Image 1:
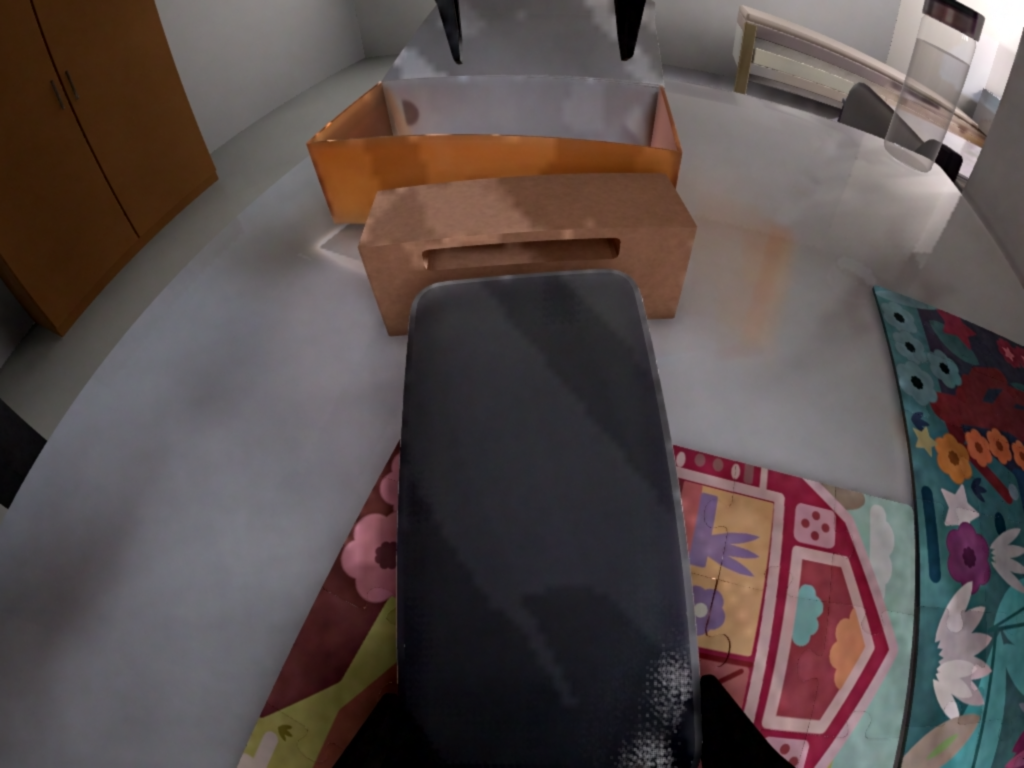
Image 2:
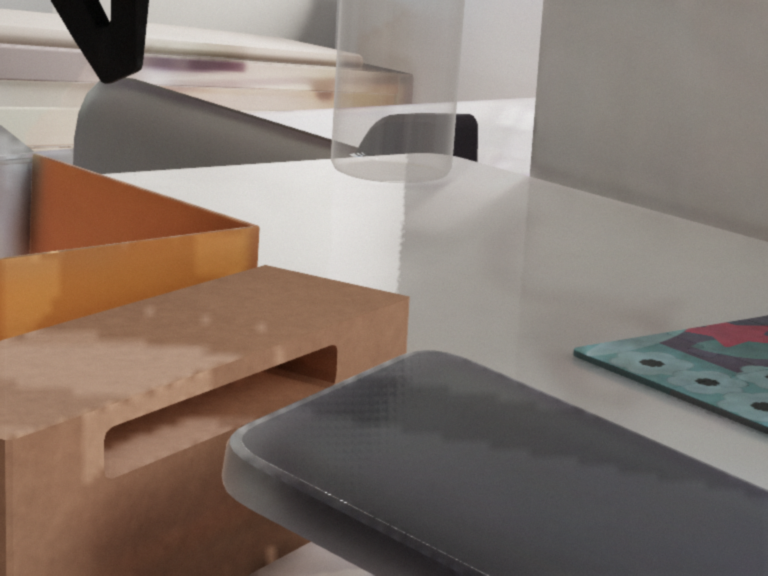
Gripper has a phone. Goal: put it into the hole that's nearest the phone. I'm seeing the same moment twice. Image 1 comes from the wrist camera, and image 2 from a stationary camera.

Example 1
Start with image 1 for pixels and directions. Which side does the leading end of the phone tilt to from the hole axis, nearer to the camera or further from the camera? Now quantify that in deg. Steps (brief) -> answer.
If it were straight, the phone would be seen about 41° from end-on
It's seen about 50° from end-on
Its back end leans 50 - 41 = 9° further from the camera, so its leading end points nearer to the camera
Answer: 9 deg nearer
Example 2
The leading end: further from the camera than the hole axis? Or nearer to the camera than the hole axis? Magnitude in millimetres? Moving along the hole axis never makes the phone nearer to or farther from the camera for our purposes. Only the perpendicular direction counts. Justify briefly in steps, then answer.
Image 1: leading end at (523, 280), hole at (521, 252)
Image 2: leading end at (323, 405), hole at (231, 406)
Let g be the gap along the axis, d the offset away from image 1's camera, and s the offset to the right in image 1
s ≈ -0.3 mm
In image 1 it looks 10.6 mm out along the axis: 0.6 g + 0.8 d = 10.6
In image 2 it looks -5.7 mm across the axis (down is positive): 0.9 d - 0.43 s = -5.7
Solving: g = 26.3 mm, d = -6.5 mm
Answer: 6.5 mm nearer
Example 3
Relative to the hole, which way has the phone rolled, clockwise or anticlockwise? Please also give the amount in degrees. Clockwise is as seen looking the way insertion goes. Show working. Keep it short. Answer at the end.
Across its leading end, its midline runs from (430, 289) to (617, 274)
Matched to the hole, that would run from (430, 287) to (616, 276)
So it's rolled about 2° anticlockwise
Answer: 2 deg anticlockwise
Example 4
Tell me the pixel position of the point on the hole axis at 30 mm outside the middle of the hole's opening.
(526, 300)
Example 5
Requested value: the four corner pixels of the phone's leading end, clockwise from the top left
(427, 281), (618, 265), (615, 283), (433, 297)
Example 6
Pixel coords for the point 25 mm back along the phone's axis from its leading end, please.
(527, 336)
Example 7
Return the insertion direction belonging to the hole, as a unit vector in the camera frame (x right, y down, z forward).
[-0.04, -0.80, 0.60]
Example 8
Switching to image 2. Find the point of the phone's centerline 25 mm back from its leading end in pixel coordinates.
(415, 449)
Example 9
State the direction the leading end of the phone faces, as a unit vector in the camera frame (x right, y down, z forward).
[-0.81, -0.34, 0.48]
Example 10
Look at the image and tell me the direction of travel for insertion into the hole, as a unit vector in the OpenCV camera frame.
[-0.83, -0.18, 0.52]
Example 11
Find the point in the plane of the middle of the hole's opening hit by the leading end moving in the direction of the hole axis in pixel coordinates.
(230, 380)
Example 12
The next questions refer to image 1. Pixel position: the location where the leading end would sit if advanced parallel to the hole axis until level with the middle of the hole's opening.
(520, 240)
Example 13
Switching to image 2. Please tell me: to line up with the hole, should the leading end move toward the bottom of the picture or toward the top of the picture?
down
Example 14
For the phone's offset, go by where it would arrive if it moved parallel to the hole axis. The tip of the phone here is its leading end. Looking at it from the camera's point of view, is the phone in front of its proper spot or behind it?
front
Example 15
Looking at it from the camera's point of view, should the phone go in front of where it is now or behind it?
behind
